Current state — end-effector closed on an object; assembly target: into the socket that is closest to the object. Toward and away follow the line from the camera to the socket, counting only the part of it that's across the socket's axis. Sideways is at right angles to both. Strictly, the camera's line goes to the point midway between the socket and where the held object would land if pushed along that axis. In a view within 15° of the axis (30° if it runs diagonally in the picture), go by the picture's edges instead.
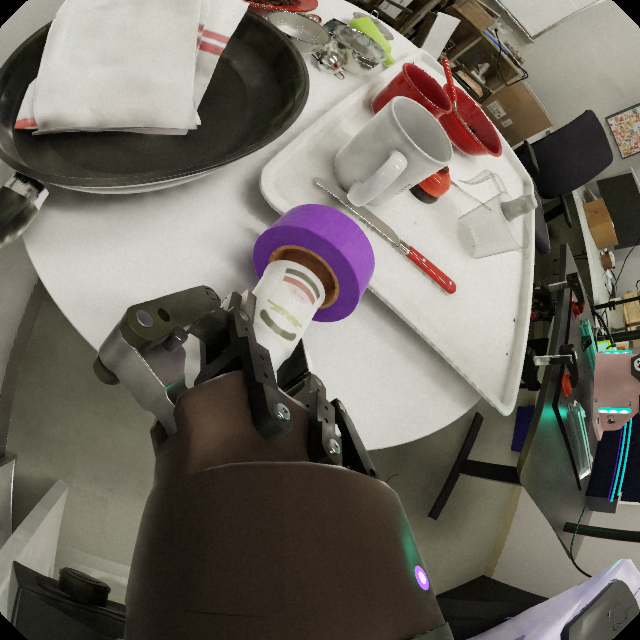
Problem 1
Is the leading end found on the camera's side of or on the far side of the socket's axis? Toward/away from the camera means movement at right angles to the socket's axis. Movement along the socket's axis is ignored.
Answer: far side
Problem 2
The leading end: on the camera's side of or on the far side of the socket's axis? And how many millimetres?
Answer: far side, 4.7 mm
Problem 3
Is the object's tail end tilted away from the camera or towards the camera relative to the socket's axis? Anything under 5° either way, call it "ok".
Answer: ok
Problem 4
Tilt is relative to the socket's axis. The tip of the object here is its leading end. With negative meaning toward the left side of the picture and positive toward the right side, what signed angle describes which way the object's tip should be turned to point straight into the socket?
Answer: +5°
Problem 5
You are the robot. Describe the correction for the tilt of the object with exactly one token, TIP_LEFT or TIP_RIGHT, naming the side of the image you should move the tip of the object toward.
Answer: TIP_RIGHT
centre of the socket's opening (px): [302, 279]
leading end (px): [294, 284]
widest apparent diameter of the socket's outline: 72 px
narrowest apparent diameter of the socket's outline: 47 px
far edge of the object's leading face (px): [283, 299]
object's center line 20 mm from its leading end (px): [281, 306]
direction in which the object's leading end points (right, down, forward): [0.37, -0.75, 0.54]
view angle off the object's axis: 53°
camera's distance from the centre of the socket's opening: 20.0 cm
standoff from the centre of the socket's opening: 4.1 mm
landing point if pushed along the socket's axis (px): [297, 281]
